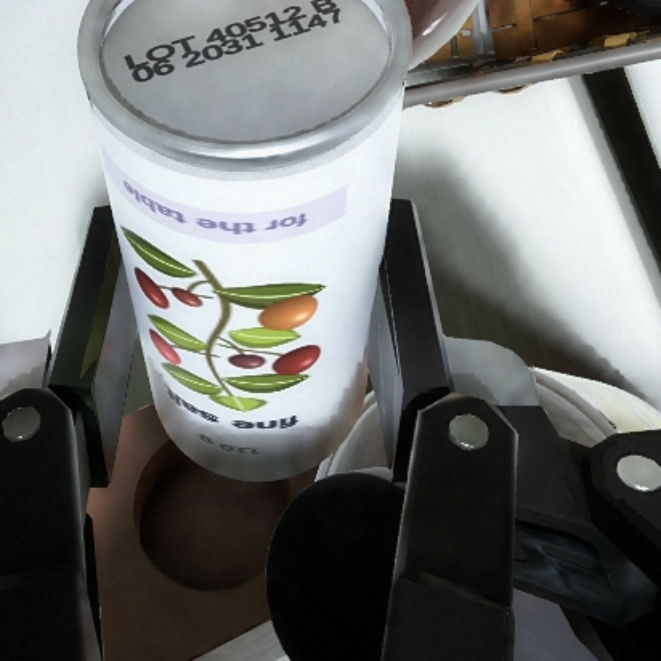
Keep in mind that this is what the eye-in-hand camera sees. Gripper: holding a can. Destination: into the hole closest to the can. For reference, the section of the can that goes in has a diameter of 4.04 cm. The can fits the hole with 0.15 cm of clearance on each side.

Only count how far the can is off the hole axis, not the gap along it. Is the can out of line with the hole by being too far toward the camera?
Yes
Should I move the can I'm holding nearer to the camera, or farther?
I should move it farther.
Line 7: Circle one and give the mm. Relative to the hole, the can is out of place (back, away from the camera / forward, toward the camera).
Forward, toward the camera, 13.8 mm
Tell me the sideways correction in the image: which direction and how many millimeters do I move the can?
Left, 12.0 mm
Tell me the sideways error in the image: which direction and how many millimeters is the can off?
Right, 12.0 mm
